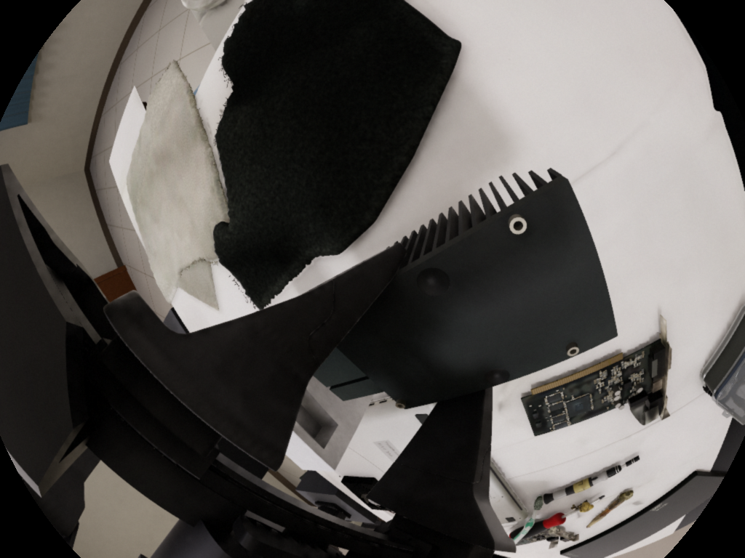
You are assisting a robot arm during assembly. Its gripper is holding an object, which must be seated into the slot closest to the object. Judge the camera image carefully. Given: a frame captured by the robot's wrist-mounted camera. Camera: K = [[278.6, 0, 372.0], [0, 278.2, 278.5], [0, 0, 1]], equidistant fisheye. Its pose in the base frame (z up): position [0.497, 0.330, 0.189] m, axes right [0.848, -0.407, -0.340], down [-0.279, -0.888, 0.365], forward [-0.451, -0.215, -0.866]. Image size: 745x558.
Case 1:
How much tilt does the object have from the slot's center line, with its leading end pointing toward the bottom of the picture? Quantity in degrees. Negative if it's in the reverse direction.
0
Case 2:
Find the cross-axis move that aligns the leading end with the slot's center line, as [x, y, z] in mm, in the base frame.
[4.3, -24.3, 9.1]
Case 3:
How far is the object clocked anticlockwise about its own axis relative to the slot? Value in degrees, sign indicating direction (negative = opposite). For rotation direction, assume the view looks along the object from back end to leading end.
10
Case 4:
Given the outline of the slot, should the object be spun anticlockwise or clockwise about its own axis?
Clockwise
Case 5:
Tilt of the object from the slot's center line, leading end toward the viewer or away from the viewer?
Away
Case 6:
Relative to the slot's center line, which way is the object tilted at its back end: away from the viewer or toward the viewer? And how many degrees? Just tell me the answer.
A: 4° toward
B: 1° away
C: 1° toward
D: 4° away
A
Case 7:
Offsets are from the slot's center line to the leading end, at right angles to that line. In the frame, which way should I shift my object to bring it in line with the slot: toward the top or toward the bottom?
bottom
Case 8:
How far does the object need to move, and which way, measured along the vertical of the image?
26 mm toward the bottom
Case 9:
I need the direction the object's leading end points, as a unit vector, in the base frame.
[-0.98, -0.20, -0.06]
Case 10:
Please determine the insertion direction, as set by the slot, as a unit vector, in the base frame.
[-0.98, -0.17, 0.00]
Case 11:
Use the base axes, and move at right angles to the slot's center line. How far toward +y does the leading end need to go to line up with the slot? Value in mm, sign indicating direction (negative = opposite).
-24
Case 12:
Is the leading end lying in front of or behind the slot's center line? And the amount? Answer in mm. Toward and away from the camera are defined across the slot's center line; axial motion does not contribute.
In front, 3 mm
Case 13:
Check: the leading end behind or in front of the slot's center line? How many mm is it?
In front, 3 mm
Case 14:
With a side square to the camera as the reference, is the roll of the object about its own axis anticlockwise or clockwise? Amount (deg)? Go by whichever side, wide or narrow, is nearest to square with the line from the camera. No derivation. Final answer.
Anticlockwise, 31°
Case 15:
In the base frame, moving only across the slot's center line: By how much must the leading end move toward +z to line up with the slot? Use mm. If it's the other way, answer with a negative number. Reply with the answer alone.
9
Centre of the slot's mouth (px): (303, 406)
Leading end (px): (315, 358)
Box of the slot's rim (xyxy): [262, 361, 338, 449]
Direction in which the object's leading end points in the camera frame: [-0.72, 0.43, 0.54]
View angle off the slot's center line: 38°
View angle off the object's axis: 40°
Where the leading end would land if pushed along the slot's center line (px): (286, 369)
